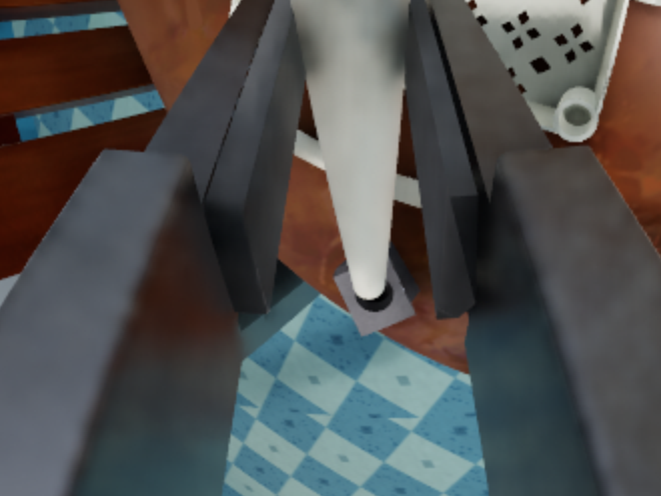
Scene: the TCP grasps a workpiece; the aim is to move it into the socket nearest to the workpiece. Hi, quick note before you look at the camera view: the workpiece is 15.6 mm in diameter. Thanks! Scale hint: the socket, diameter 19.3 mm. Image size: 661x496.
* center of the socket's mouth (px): [374, 294]
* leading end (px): [369, 284]
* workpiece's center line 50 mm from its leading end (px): [367, 265]
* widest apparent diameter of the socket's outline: 38 px
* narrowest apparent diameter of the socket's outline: 35 px
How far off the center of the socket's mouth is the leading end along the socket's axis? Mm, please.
Hard to tell when looking along the axis: roughly 1 to 31 mm. A side view would help.
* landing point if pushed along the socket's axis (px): [369, 282]
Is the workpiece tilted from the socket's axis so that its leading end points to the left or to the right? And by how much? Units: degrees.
right, 1°
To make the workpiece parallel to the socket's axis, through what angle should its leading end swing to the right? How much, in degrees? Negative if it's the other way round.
-1
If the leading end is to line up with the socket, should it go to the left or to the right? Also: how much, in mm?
right, 2.7 mm
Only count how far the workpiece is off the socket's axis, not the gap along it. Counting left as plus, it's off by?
2.7 mm
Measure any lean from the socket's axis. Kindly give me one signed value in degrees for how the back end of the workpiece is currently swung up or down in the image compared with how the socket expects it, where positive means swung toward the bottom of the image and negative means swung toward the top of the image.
-19°
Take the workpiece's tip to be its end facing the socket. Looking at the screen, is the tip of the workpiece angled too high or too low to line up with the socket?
Too low
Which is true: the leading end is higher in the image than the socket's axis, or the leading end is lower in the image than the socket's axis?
higher
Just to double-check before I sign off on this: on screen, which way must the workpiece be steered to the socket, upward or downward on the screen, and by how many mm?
Downward, 6.4 mm
